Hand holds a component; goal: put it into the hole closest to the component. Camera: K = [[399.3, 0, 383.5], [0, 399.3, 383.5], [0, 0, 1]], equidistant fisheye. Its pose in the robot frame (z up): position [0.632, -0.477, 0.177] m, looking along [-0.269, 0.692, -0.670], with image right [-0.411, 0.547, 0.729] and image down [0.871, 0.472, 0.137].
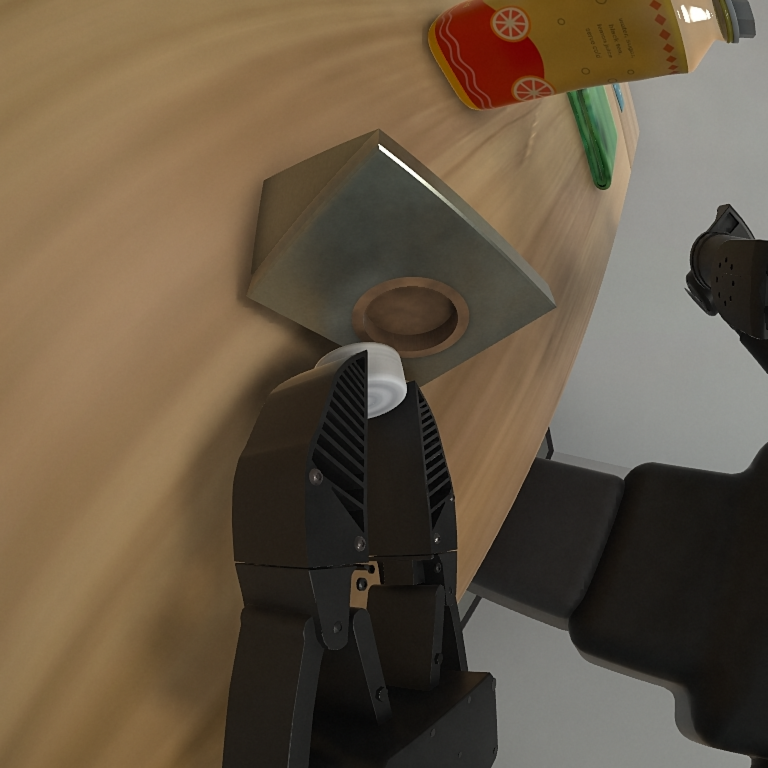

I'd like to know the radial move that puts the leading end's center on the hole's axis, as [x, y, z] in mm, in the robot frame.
[-11.6, -2.8, 20.8]

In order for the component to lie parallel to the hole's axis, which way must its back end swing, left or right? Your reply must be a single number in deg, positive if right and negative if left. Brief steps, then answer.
Leading end at (357, 368)
10 mm back along its center line: (362, 392)
If it were straight, that would be at (355, 392)
The difference has a component of 6.5 px right
At about 2.94 px/mm, that's 6.5 / 2.94 = 2.2 mm
Its back end leans asin(2.2 / 10) = 13° that way, so its leading end points left
Answer: -13

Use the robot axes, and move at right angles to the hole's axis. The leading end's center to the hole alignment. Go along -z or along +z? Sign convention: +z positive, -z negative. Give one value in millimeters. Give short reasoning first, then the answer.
Move right ≈ 18.3 mm, along [-0.41, 0.55, 0.73]
Move to the far side ≈ -15.5 mm, along [0.27, 0.83, -0.48]
z: 18.3 × 0.73 + -15.5 × -0.48 = 20.8 mm
Answer: 20.8

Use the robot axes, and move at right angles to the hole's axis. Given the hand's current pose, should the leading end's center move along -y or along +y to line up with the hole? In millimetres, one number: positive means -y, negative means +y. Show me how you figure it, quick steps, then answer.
Move right ≈ 18.3 mm, along [-0.41, 0.55, 0.73]
Move to the far side ≈ -15.5 mm, along [0.27, 0.83, -0.48]
y: 18.3 × 0.55 + -15.5 × 0.83 = -2.8 mm
Answer: 2.8

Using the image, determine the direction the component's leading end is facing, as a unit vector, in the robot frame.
[-0.78, -0.19, -0.60]

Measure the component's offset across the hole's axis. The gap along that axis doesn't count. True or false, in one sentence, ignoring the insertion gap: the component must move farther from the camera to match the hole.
False, it must not move farther from the camera.

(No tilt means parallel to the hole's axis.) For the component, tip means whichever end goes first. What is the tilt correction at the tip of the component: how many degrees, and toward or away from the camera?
4° away from the camera
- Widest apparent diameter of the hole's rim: 95 px
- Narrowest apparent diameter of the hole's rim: 65 px
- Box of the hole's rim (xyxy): [363, 286, 458, 351]
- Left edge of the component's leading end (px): (313, 376)
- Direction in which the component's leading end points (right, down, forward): [-0.22, -0.85, 0.48]
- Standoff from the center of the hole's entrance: 8.3 mm
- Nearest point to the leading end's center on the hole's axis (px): (411, 340)
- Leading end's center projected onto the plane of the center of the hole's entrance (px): (358, 350)
